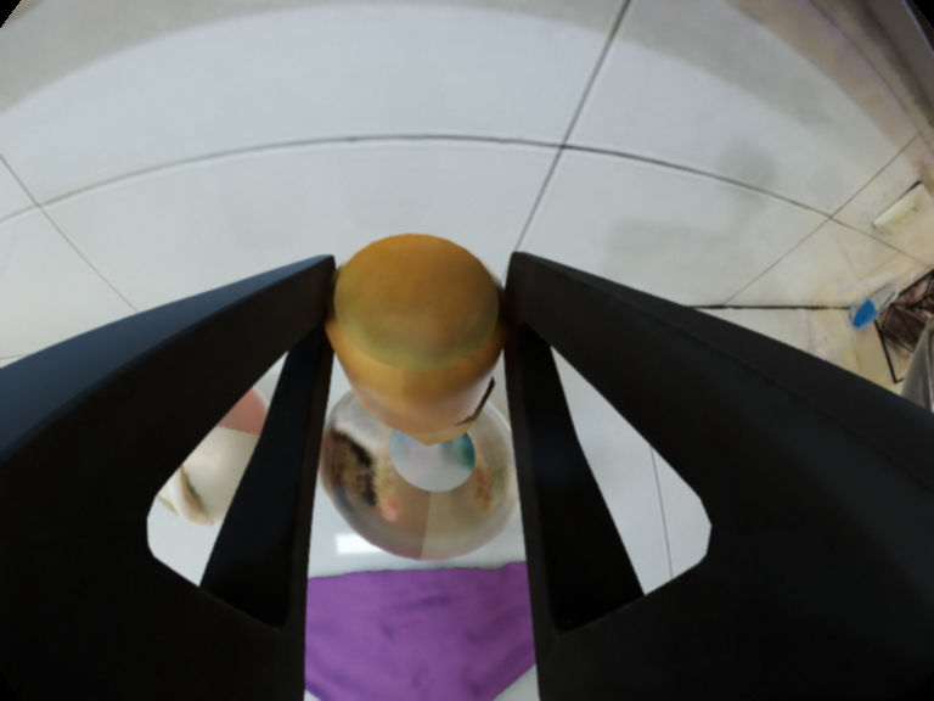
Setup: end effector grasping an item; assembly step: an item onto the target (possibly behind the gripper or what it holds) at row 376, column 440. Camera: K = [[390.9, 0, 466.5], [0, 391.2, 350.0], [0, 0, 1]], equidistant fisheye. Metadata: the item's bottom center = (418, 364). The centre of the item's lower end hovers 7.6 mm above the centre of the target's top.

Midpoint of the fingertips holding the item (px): (419, 283)
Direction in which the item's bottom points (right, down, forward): [-0.15, 0.44, 0.88]
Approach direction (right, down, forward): [-0.16, 0.37, 0.91]
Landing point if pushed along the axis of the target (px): (417, 374)
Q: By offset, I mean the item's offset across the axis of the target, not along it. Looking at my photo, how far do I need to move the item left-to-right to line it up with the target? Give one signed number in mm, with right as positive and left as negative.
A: +5.9 mm
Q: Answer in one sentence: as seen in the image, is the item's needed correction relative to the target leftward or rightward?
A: Its needed correction is rightward.
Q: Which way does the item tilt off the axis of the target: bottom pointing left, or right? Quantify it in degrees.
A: Right, 1°
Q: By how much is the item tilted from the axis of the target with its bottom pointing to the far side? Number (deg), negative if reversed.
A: -4
